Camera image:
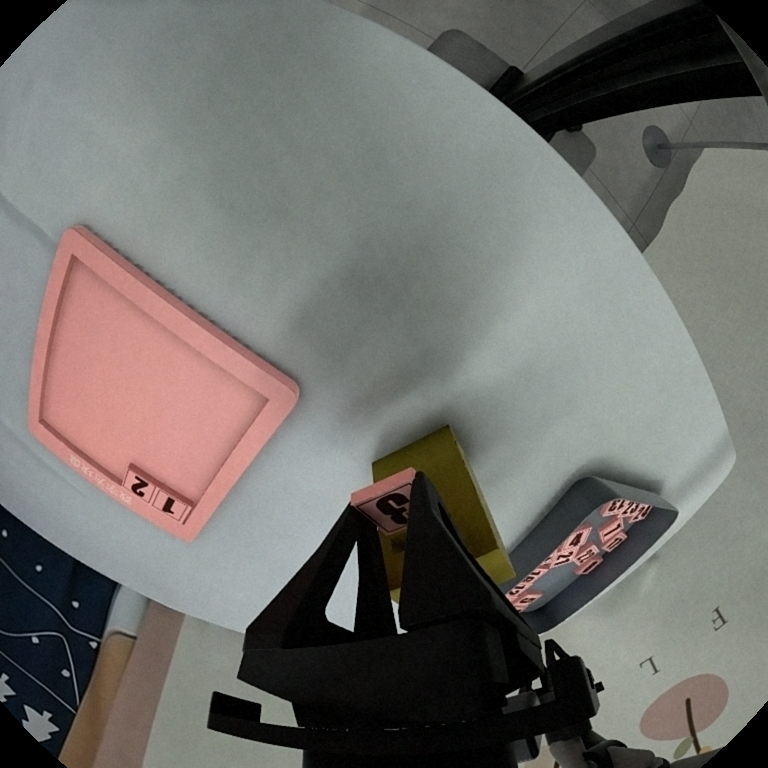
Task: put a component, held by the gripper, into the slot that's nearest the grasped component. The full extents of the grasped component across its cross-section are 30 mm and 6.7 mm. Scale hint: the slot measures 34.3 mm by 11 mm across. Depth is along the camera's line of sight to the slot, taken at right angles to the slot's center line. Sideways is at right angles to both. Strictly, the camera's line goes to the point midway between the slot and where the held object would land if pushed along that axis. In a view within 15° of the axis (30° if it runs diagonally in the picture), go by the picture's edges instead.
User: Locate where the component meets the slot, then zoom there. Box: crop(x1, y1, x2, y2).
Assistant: crop(370, 450, 500, 580)
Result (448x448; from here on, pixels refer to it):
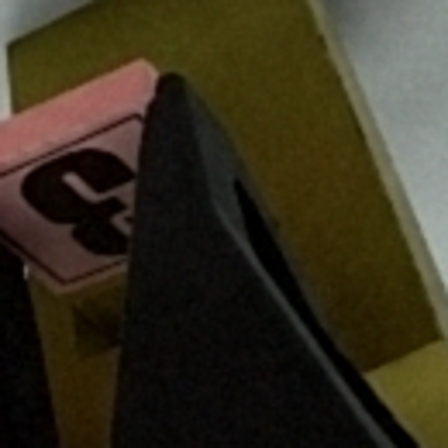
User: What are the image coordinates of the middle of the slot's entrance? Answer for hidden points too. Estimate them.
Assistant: (177, 291)
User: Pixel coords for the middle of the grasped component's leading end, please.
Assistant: (153, 239)
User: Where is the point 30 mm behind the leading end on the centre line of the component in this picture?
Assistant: (35, 126)
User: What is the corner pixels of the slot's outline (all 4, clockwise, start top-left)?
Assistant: (71, 304), (275, 216), (293, 274), (78, 362)
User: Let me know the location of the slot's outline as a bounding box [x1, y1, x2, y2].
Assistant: [71, 216, 293, 362]
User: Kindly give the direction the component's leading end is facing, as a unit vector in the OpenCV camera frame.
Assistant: [0.52, 0.69, 0.50]
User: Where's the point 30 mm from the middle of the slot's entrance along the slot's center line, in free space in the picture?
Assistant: (79, 181)
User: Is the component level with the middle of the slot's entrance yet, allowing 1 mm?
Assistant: no
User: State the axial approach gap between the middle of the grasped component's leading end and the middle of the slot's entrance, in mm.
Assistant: 16.5 mm
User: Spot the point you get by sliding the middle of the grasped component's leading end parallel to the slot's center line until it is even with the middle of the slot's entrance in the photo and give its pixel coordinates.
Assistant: (203, 296)
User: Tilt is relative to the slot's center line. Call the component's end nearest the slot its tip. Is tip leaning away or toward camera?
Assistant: away
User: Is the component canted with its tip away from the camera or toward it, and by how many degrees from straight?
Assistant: Tip away from the camera, 2.9°
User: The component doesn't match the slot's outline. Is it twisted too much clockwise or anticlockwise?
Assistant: clockwise
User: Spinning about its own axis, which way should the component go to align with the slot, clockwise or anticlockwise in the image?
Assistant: It should go anticlockwise.
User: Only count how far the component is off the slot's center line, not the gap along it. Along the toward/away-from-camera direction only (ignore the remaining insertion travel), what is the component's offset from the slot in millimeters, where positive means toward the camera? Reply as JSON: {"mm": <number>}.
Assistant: {"mm": 4.0}
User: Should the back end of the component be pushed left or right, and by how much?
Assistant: Right, 3.8°
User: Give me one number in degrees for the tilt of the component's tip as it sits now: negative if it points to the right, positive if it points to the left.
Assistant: -3.8°
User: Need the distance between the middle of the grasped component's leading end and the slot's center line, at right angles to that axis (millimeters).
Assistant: 4.6 mm
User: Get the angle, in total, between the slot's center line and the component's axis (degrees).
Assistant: 4.8 degrees
